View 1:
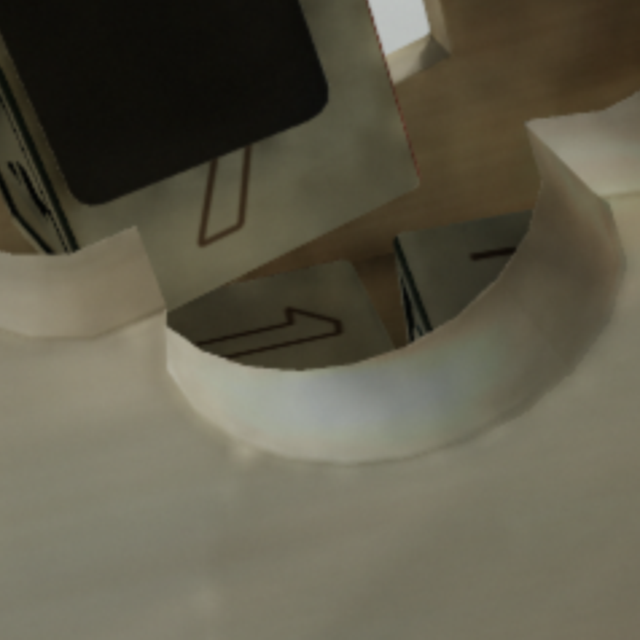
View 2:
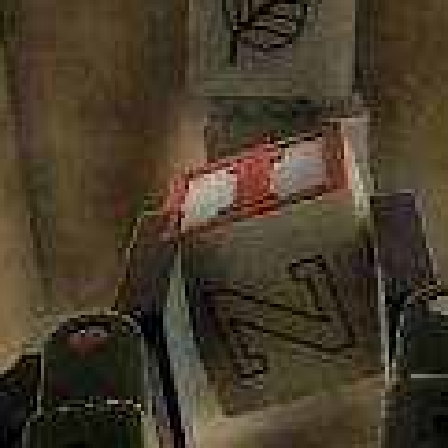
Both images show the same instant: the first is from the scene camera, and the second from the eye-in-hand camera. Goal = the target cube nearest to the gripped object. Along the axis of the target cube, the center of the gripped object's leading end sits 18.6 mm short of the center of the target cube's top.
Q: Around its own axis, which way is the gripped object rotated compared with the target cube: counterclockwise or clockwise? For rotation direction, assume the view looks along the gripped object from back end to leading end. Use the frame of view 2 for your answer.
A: Counterclockwise
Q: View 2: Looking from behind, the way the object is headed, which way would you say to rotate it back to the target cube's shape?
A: Clockwise.
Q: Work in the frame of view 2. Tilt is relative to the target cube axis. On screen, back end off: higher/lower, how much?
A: Lower, 7°
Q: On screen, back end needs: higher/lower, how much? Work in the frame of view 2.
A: Higher, 7°
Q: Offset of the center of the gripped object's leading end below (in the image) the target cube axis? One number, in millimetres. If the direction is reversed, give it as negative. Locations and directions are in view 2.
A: 0.3
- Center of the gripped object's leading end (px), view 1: [199, 209]
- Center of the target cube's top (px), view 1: [235, 358]
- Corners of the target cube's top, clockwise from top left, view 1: [78, 314], [350, 252], [433, 413], [107, 475]
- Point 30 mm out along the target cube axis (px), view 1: [180, 109]
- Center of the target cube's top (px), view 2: [290, 199]
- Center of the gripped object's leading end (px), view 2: [286, 229]
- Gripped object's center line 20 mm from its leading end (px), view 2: [284, 280]
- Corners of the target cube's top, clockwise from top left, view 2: [201, 123], [370, 115], [375, 273], [213, 280]
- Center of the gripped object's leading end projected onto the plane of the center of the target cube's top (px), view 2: [289, 201]
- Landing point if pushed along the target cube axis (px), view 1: [232, 357]
